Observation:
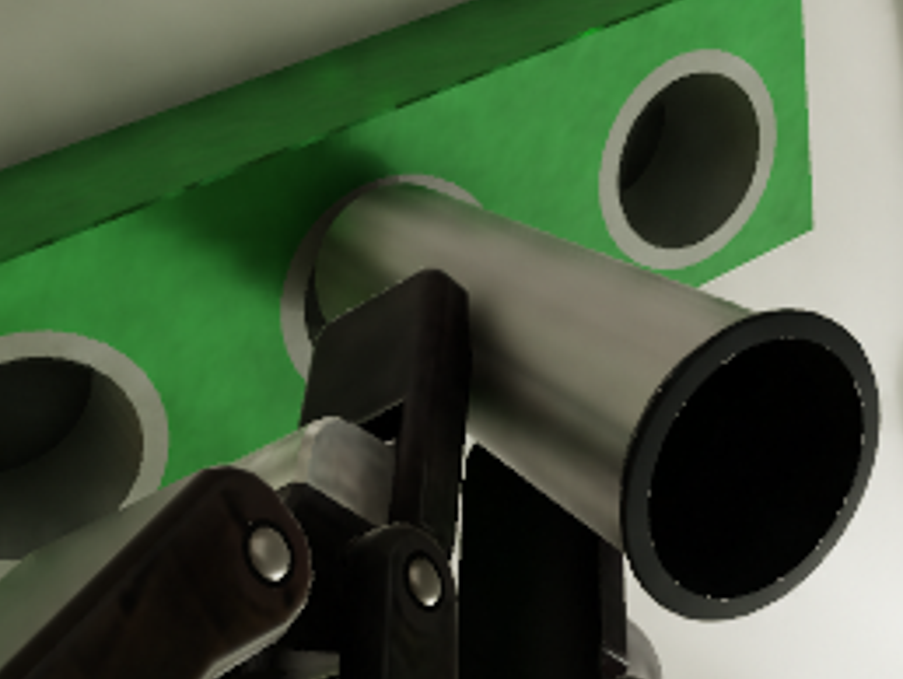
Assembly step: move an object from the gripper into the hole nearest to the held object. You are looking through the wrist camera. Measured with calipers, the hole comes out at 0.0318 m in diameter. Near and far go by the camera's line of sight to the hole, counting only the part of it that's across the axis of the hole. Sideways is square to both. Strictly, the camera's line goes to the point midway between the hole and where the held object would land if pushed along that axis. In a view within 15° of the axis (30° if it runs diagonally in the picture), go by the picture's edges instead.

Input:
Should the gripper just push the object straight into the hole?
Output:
No. Swing the object's tail end 3 degrees toward the bottom of the picture and 4 degrees away from the viewer, pivoting on its leading end. Shift the object 3 mm toward the bottom of the picture and 7 mm away from the viewer. Then push it straight in.
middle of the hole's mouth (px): (397,295)
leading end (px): (395,269)
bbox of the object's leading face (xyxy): [313, 182, 472, 353]
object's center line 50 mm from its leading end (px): (579,371)
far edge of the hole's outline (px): (462,341)
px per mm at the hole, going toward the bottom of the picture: 6.3
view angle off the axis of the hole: 34 degrees
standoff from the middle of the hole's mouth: 5 mm
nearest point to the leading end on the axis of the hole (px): (412,306)
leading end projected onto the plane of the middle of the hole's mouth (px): (380,259)
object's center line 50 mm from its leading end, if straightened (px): (584,402)
